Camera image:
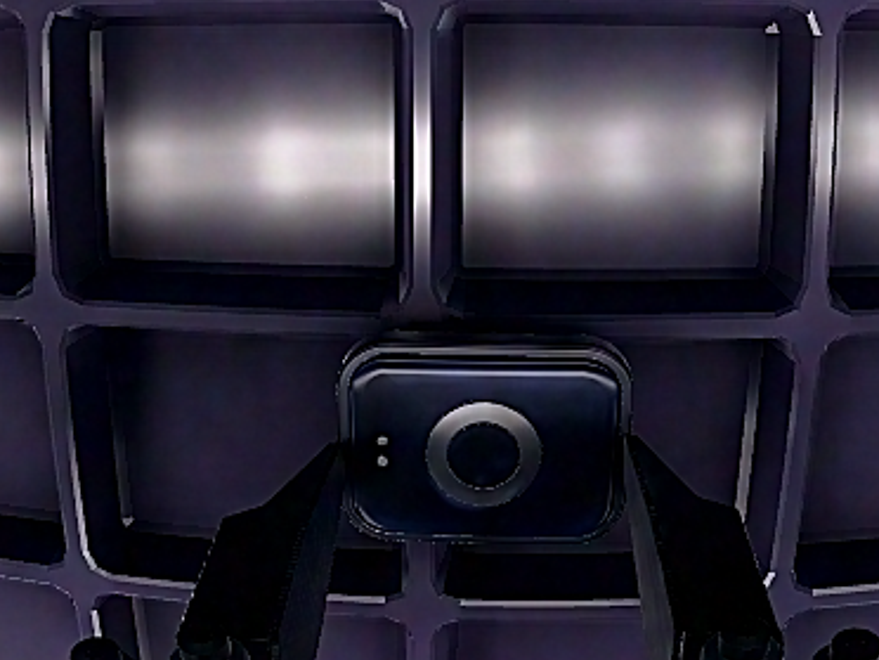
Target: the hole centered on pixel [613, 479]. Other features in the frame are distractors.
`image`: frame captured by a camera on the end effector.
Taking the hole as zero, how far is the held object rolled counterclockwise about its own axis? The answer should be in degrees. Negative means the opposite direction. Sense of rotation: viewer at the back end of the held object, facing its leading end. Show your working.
Across its leading end, its midline runs from (344, 426) to (625, 432)
Matched to the hole, that would run from (344, 427) to (625, 432)
So it's rolled about 0°
=> 0
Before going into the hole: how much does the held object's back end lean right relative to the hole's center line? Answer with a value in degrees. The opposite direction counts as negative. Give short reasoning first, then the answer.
Leading end at (484, 431)
10 mm back along its center line: (483, 454)
If it were straight, that would be at (484, 454)
The difference has a component of 0.3 px left
At about 5.81 px/mm, that's 0.3 / 5.81 = 0.1 mm
Its back end leans asin(0.1 / 10) = 1° that way, so its leading end points right
=> -1
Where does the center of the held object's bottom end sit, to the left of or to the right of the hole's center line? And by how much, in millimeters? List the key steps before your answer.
Leading end at (484, 431), hole at (613, 479)
Gap along the axis ≈ 2.9 mm
Pushed straight in, it lands at (484, 425)
Its miss has a component of 121.1 px left
Scale that way ≈ 5.39 px/mm
Offset = 121.1 / 5.39 = 22.5 mm
=> Left, 22.5 mm
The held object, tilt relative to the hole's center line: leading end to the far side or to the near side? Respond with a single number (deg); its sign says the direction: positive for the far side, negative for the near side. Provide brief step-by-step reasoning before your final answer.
If it were straight, the held object would be seen about 23° from end-on
It's seen about 23° from end-on
Its back end leans 23 - 23 = 0°
=> 0
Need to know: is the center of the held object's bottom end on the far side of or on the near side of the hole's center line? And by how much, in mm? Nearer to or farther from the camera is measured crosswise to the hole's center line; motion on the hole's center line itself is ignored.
Near side, 14.8 mm
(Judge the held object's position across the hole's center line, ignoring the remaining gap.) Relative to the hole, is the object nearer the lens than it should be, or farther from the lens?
Nearer
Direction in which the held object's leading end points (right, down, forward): [0.07, -0.11, 0.99]
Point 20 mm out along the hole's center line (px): (626, 529)
